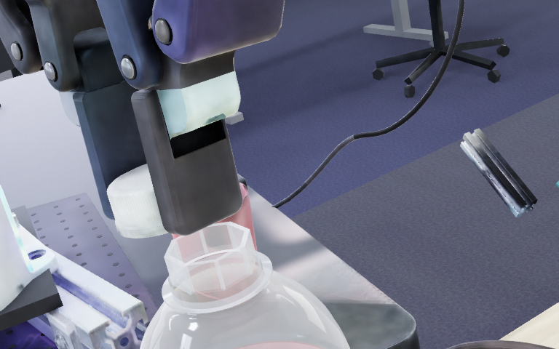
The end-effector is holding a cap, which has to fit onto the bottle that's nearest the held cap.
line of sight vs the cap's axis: 72 degrees
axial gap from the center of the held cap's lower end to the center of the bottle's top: 6 mm
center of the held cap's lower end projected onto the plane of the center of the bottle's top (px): (175, 234)
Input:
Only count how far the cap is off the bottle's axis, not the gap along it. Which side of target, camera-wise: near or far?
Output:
Far.
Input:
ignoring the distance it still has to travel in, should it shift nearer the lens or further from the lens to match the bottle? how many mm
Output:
nearer the lens, 11 mm
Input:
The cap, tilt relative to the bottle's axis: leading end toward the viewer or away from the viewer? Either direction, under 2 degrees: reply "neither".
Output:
toward
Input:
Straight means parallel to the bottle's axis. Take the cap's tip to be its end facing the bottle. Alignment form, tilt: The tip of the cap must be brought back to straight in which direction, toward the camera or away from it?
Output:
The tip must be brought back 5° away from the camera.
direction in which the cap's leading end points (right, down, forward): [0.26, 0.92, 0.30]
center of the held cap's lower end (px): (169, 214)
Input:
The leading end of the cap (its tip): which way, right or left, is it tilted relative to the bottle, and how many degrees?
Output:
Right, 2°
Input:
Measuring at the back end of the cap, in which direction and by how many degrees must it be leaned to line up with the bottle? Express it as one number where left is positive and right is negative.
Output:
-2°
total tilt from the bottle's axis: 5 degrees
